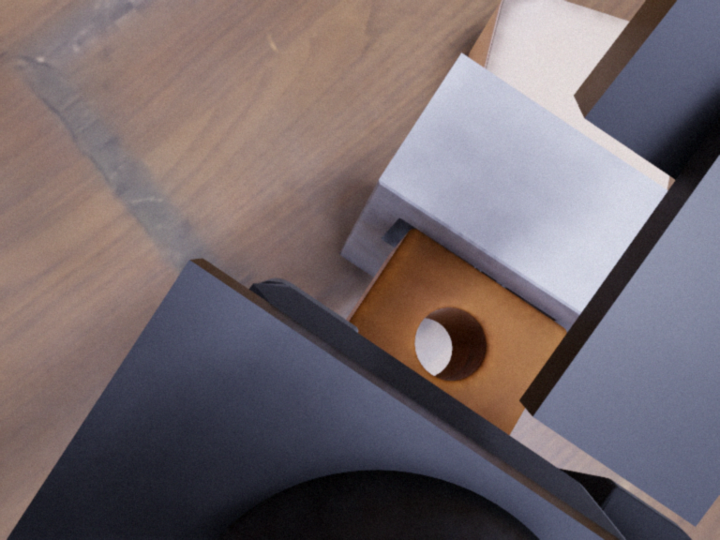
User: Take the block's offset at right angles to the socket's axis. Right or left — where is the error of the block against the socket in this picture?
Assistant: Right
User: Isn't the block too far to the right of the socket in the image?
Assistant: Yes
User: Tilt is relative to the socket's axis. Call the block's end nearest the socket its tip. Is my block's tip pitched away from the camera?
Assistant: Yes.
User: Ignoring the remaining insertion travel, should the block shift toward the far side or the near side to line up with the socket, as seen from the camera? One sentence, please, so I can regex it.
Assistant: It should shift toward the far side.
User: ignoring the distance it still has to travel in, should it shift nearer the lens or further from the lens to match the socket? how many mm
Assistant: further from the lens, 2.4 mm
